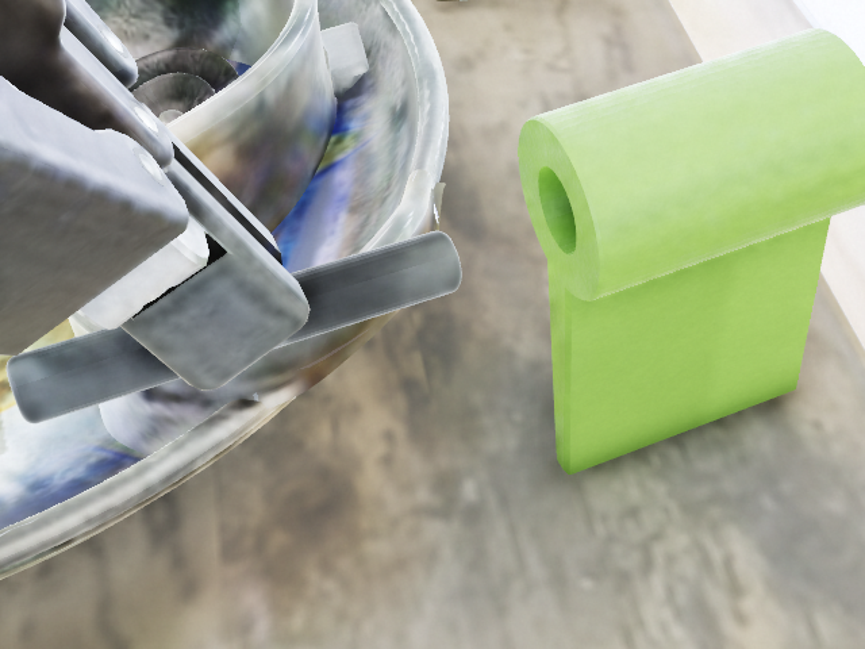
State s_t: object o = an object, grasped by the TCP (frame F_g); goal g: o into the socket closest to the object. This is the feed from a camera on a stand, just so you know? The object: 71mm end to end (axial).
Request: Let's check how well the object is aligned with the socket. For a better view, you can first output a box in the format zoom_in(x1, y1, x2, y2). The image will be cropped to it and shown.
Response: zoom_in(210, 80, 630, 500)
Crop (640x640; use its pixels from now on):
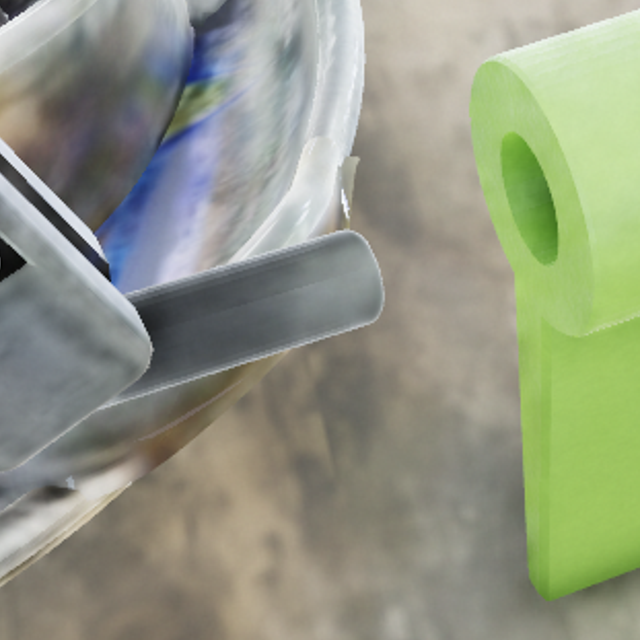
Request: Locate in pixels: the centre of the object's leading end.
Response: (371, 272)
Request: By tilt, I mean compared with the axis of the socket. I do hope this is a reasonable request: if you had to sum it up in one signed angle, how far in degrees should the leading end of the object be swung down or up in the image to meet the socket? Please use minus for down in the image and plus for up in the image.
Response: +1.5°
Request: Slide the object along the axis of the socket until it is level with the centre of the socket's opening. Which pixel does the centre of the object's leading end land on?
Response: (530, 219)
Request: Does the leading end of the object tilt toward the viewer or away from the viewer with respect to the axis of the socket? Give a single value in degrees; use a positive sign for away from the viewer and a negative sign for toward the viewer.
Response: 1.6
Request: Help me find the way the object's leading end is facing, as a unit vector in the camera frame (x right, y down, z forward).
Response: [0.93, -0.29, 0.23]
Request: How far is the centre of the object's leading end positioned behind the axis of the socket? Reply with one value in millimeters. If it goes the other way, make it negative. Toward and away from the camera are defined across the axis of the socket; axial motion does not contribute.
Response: 1.9
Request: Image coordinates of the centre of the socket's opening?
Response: (529, 199)
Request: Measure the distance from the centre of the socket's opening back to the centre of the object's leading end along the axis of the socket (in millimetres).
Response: 18.6 mm
